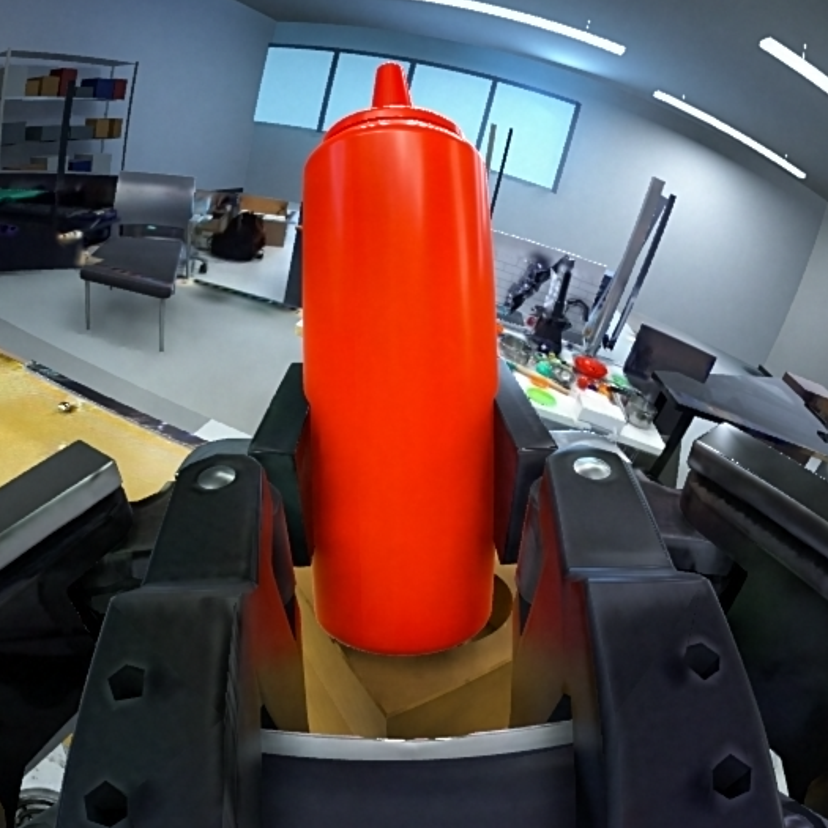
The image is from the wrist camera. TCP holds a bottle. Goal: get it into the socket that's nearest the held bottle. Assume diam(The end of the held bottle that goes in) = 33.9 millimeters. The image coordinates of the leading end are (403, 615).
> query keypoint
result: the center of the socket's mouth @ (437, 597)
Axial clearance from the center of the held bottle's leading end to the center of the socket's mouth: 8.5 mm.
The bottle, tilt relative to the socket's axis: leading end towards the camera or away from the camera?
towards
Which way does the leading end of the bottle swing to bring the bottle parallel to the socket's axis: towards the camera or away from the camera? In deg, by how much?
away, 11°
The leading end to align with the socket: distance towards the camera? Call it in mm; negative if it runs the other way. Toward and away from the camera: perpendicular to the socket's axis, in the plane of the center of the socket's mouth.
-17.5
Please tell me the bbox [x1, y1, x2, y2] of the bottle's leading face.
[316, 582, 488, 661]
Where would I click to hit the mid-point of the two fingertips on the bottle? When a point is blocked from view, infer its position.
(399, 395)
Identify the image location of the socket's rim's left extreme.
(361, 596)
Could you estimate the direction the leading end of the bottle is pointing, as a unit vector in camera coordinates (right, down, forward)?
[0.02, 1.00, 0.00]
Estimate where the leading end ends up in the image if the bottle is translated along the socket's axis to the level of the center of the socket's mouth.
(403, 646)
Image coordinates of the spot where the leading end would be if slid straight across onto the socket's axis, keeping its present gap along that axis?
(438, 567)
